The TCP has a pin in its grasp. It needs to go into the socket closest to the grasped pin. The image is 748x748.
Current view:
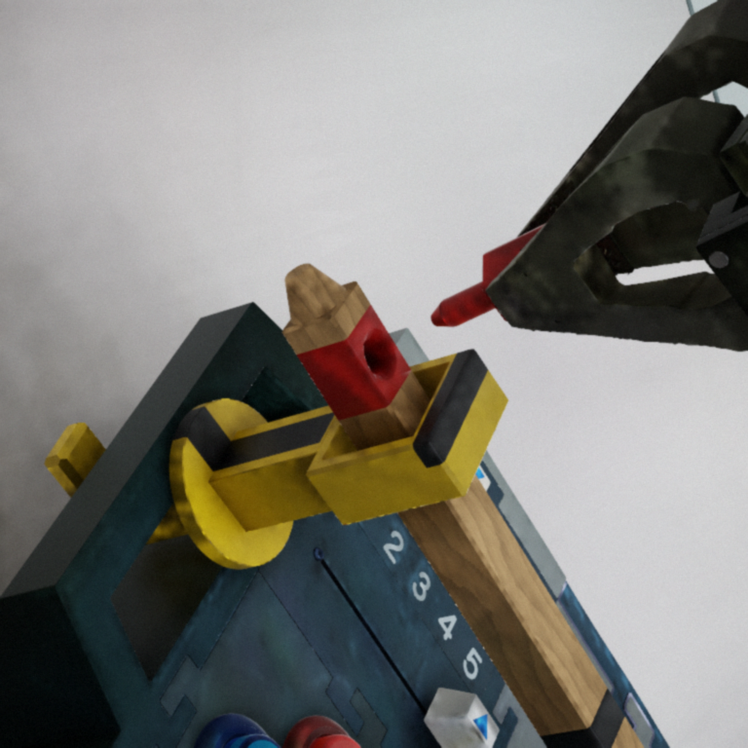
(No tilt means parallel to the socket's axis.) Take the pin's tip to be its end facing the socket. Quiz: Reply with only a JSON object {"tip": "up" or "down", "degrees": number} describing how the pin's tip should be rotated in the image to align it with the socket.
{"tip": "up", "degrees": 6.7}

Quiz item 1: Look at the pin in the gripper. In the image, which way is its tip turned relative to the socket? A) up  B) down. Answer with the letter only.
B

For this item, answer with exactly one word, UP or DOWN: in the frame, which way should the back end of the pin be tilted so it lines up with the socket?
DOWN

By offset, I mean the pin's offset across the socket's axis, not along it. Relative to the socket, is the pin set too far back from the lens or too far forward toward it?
Too far back from the lens, 5 mm.

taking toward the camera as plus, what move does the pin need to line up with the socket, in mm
+5 mm

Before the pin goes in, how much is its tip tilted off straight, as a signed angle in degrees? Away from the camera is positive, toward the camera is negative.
+3.4°

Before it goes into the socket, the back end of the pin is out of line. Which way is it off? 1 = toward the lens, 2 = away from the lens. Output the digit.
1

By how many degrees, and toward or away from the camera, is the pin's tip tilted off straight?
3.4 degrees, away from the camera.

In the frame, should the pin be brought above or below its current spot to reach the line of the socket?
Below

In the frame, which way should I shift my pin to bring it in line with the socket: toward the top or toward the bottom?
bottom

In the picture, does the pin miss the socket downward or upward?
It misses upward in the picture.
